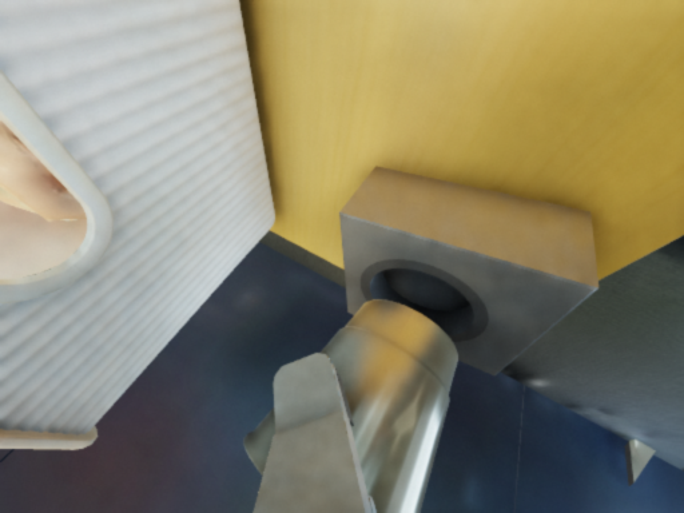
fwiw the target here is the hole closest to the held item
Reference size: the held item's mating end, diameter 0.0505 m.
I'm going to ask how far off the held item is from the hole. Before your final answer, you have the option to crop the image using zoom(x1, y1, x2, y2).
zoom(280, 210, 570, 500)
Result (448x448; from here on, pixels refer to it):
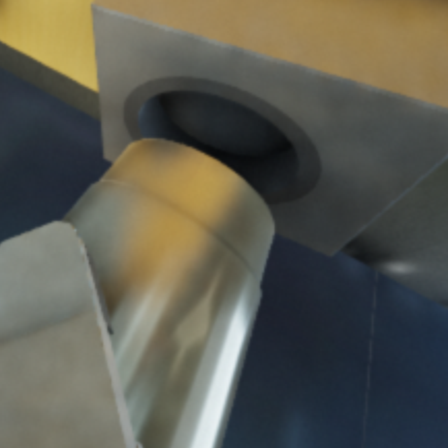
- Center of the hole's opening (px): [211, 146]
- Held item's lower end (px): [195, 188]
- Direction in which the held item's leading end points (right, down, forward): [0.56, -0.67, 0.49]
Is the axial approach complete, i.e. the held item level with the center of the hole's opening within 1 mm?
No
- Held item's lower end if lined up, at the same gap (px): [195, 188]
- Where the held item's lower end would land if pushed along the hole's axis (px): [211, 146]
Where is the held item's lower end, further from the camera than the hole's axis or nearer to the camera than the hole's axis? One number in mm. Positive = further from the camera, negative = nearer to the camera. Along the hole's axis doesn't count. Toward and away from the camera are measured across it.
-0.1
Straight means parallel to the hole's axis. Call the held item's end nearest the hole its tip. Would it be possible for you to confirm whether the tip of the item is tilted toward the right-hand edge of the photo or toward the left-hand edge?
It is tilted toward the right-hand edge.
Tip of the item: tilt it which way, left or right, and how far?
6.4° to the left
